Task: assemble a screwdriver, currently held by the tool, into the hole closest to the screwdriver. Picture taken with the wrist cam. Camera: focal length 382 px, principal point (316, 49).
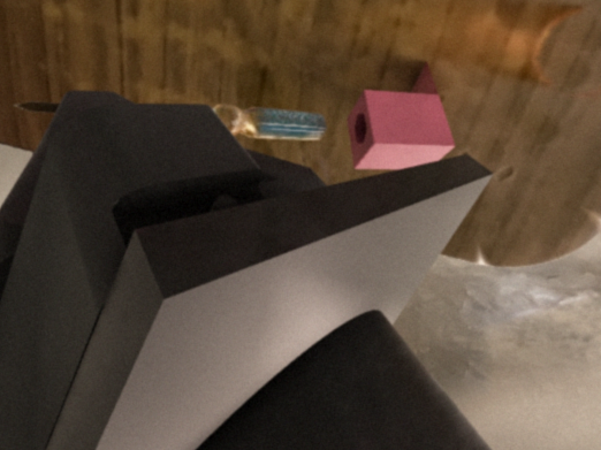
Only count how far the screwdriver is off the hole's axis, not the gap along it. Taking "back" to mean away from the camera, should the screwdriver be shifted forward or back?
forward
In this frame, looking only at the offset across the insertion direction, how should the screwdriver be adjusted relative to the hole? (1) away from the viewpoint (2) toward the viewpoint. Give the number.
2
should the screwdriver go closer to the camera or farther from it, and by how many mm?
closer to the camera, 6.1 mm
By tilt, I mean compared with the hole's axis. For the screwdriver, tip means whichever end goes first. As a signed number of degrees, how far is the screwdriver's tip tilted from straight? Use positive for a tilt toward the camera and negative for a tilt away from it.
-28°
